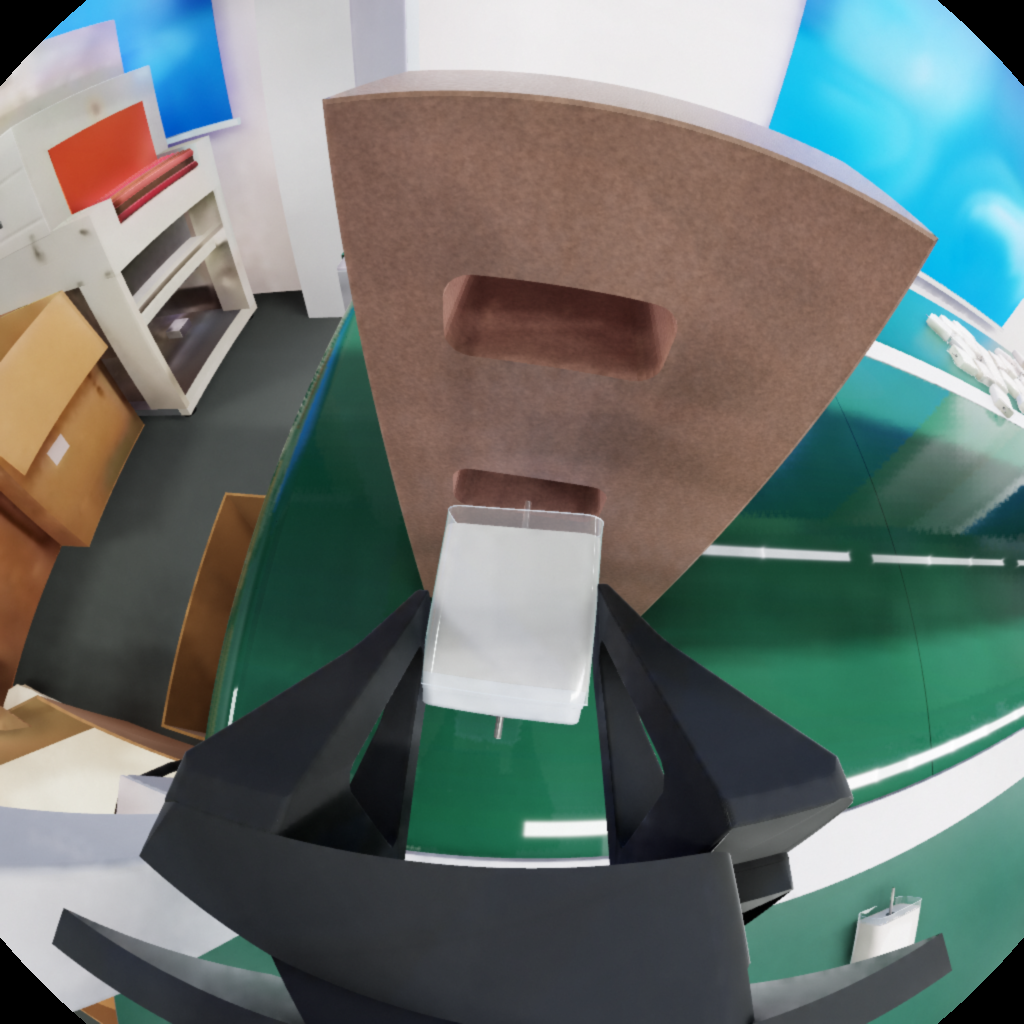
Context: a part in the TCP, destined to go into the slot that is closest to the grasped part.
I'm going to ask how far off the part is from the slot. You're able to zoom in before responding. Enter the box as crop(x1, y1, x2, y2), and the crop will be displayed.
crop(250, 410, 640, 800)
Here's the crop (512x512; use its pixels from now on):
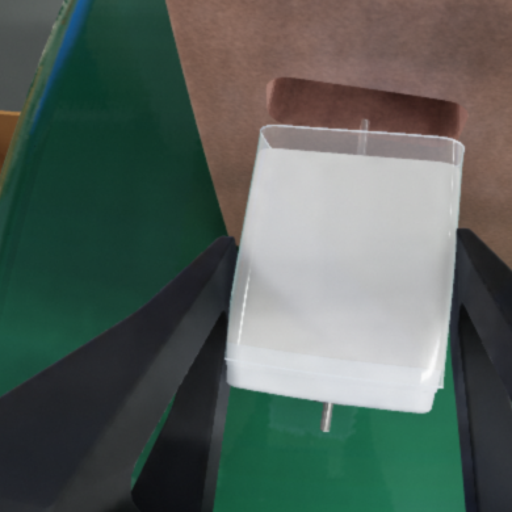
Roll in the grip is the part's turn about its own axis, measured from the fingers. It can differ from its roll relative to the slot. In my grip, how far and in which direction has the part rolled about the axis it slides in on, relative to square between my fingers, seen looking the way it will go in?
7° counterclockwise
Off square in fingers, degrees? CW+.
-7°
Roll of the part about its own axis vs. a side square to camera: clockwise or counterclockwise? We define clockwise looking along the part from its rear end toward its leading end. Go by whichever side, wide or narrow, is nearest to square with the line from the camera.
counterclockwise
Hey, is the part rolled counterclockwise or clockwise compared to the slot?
counterclockwise
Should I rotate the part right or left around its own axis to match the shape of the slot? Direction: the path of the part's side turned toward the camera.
right
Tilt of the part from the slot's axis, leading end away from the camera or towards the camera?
towards
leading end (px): [365, 120]
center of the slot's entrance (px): [365, 114]
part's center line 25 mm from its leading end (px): [350, 235]
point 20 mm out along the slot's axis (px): [354, 198]
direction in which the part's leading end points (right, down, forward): [0.13, -0.92, 0.37]
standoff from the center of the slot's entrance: 1.5 mm
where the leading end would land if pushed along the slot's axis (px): [366, 114]
